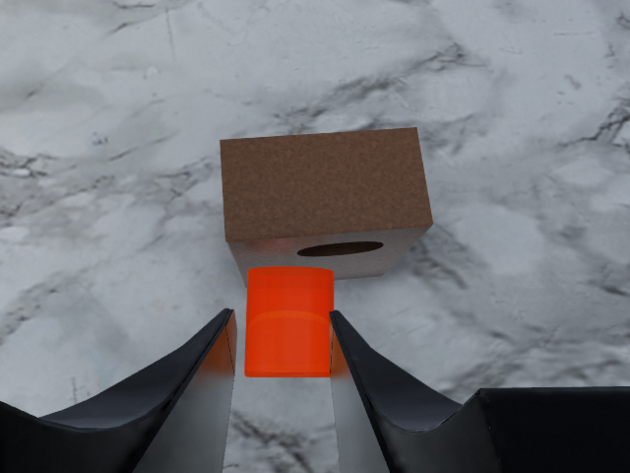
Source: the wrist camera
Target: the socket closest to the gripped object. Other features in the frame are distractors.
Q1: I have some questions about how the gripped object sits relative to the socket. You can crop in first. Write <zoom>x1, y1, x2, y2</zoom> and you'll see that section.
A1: <zoom>60, 130, 400, 470</zoom>
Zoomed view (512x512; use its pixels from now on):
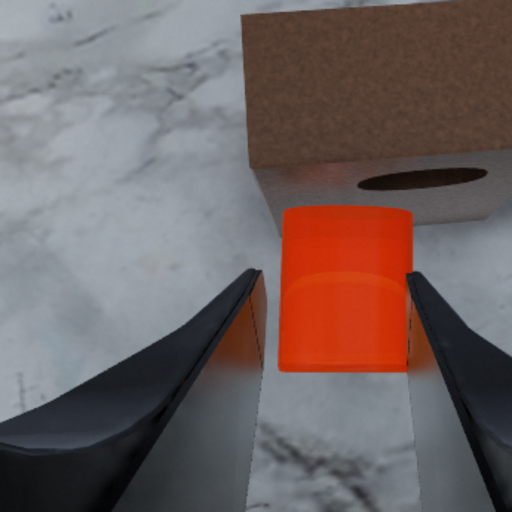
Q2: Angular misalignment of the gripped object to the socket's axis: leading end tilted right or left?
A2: Right
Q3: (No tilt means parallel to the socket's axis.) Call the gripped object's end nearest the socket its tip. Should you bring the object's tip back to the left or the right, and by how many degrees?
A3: The left, 6°
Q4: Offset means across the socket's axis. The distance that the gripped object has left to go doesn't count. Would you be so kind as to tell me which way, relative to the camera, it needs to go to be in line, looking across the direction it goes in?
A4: Away from the camera
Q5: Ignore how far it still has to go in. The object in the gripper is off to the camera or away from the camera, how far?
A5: To the camera, 5.6 mm.
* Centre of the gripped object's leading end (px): (348, 212)
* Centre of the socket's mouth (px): (422, 179)
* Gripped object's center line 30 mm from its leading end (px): (345, 367)
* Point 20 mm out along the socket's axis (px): (433, 274)
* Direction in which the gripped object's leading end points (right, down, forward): [0.01, -0.96, 0.27]
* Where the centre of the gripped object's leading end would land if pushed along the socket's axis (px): (345, 181)
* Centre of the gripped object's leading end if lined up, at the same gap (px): (426, 209)
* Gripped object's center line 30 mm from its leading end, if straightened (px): (362, 366)
